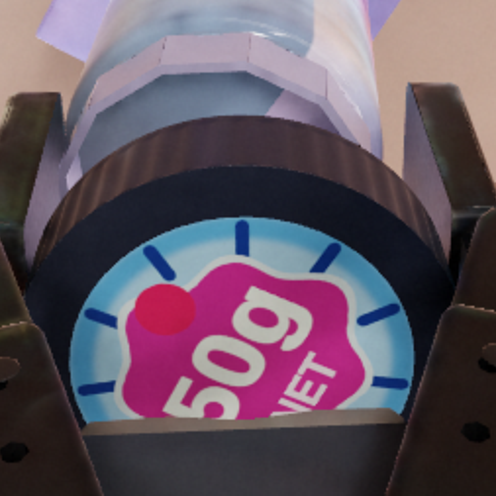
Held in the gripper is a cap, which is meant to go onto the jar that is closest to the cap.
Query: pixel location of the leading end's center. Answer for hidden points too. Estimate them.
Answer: (241, 304)
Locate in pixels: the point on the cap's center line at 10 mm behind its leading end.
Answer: (241, 350)
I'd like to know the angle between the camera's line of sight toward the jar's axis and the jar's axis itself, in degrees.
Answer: 32°
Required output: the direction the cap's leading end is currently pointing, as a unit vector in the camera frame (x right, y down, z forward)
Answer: [-0.04, -0.42, 0.90]
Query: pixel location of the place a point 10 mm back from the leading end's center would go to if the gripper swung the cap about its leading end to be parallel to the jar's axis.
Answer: (237, 355)
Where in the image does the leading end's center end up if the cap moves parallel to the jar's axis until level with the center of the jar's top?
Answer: (250, 203)
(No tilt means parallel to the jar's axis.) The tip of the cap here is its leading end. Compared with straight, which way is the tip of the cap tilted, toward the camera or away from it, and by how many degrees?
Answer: Away from the camera, 4°
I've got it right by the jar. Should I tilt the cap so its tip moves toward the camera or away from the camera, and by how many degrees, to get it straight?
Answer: Tip toward the camera, 4°
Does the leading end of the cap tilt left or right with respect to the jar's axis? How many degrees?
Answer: Left, 3°
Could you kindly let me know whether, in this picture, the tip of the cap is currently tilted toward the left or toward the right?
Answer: The tip is tilted toward the left.
